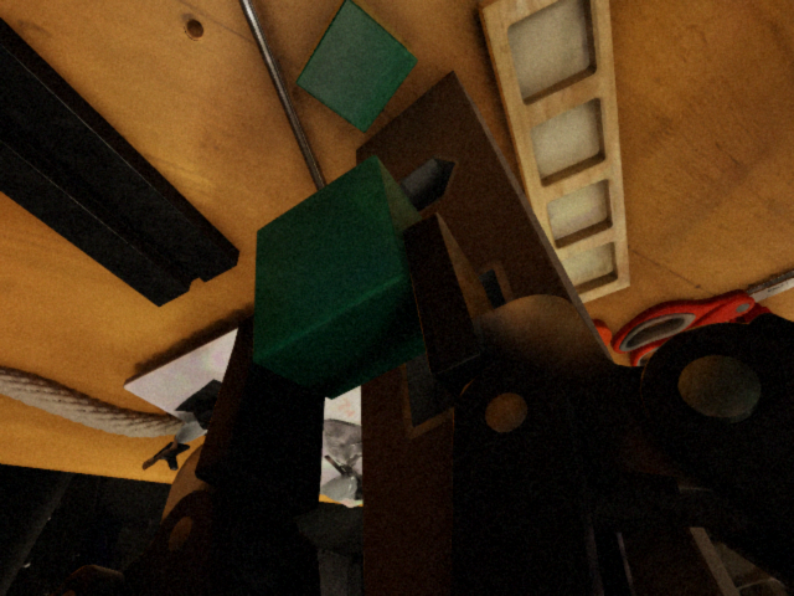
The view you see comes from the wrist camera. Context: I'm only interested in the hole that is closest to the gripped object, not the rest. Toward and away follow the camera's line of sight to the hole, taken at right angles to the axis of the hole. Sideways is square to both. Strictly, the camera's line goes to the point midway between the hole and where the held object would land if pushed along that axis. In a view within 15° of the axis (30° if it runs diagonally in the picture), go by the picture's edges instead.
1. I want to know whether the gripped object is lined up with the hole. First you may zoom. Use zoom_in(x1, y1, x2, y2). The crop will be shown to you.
zoom_in(200, 190, 580, 570)
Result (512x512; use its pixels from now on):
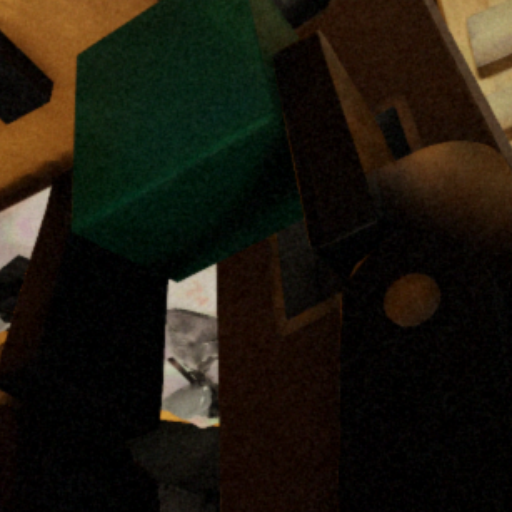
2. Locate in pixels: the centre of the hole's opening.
(343, 206)
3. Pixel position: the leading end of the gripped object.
(244, 158)
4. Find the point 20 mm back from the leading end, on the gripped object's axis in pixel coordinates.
(171, 97)
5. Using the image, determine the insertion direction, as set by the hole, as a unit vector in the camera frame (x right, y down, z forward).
[0.62, 0.53, 0.58]
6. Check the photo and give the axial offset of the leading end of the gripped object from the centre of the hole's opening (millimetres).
26 mm
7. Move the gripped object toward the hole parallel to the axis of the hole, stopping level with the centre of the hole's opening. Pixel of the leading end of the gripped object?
(329, 226)
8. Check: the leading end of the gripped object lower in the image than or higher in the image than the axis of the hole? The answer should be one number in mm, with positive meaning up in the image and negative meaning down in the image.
-5
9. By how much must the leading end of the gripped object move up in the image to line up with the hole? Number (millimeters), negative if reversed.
5
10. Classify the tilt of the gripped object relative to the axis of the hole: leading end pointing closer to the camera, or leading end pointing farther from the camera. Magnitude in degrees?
Farther, 12.5°
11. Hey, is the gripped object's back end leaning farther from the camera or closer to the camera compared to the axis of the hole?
Closer
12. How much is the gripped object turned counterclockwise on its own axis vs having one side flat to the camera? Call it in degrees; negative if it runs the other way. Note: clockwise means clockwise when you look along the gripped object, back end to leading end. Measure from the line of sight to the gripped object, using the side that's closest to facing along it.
-31.1
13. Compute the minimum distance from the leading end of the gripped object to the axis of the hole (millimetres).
5 mm
